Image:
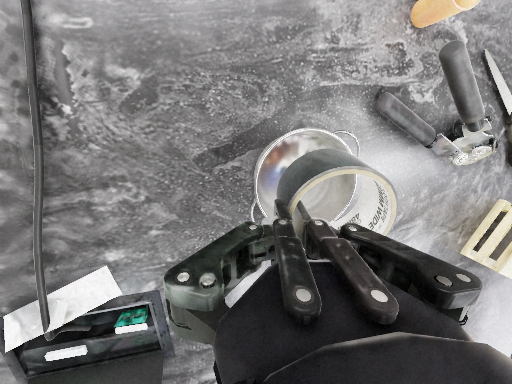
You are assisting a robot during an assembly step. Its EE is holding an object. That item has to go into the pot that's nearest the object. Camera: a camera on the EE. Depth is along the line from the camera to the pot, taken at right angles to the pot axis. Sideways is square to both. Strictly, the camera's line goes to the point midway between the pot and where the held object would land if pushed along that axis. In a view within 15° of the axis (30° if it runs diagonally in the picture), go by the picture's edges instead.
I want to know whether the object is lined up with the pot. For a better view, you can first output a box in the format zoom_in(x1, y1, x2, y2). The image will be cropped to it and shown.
zoom_in(170, 40, 390, 260)
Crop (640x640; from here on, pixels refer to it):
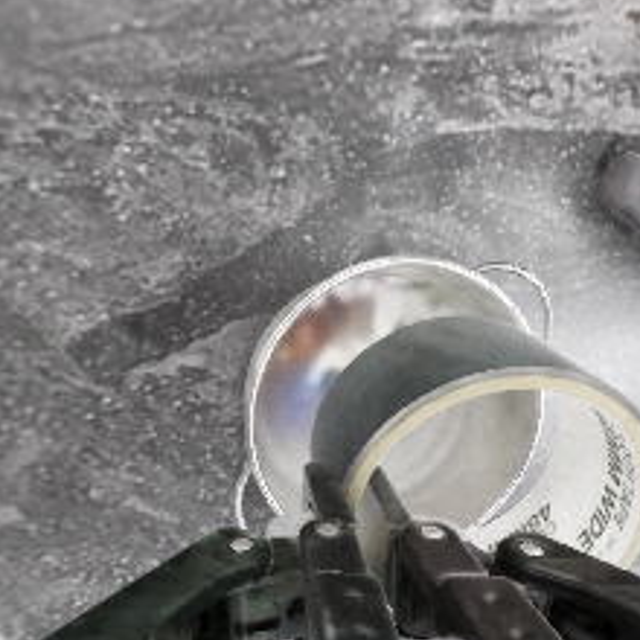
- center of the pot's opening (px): [401, 419]
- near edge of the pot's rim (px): [275, 345]
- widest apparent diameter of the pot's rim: 303 px
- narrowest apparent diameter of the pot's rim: 272 px
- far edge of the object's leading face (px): [537, 502]
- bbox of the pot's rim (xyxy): [254, 264, 539, 556]
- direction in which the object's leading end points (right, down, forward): [-0.02, -0.44, 0.90]
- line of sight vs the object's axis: 31.9 degrees
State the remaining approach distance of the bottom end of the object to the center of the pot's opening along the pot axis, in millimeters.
Unclear from this far: roughly 19 to 45 mm. A closer look would help.
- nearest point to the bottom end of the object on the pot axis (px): [443, 444]
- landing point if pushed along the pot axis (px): [399, 419]
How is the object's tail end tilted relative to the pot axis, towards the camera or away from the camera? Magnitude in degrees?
towards, 0.8 degrees
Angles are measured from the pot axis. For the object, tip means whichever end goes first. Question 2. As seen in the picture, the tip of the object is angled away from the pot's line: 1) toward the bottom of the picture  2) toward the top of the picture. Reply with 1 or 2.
2
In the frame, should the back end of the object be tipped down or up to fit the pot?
up
